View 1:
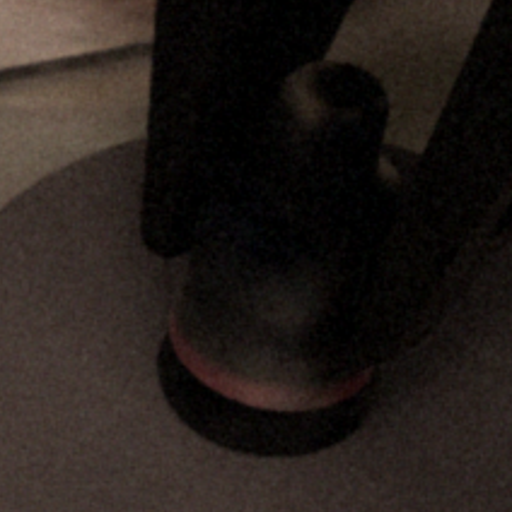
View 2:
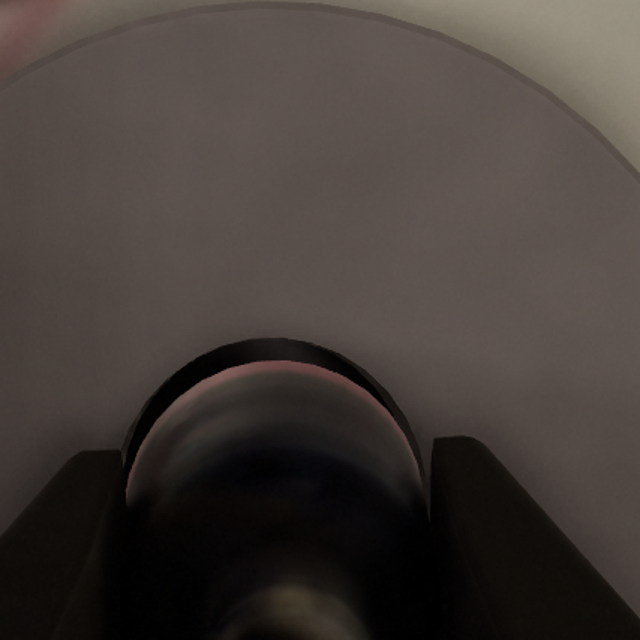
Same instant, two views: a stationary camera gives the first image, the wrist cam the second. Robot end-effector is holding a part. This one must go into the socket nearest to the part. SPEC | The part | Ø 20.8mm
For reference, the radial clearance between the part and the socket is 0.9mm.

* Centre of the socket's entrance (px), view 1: x=268, y=367
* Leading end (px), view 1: x=270, y=343
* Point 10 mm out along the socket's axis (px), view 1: x=277, y=305
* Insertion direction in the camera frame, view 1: [0.07, 0.60, 0.79]
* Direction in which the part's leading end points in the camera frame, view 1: [-0.05, 0.72, 0.69]
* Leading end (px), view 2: x=274, y=510
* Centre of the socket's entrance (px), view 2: x=269, y=501
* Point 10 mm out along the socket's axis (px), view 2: x=272, y=515
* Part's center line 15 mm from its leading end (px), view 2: x=280, y=585
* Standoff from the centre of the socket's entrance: 3.6 mm
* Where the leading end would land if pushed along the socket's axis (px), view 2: x=273, y=505
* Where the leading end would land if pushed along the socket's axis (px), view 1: x=267, y=365
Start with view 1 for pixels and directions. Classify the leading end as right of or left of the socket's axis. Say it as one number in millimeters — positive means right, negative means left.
-0.1
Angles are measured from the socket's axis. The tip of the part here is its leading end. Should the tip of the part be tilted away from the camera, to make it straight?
Yes
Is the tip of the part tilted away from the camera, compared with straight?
No
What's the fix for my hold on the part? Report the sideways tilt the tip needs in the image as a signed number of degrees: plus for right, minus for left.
4.7°
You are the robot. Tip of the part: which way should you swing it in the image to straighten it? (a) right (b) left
a
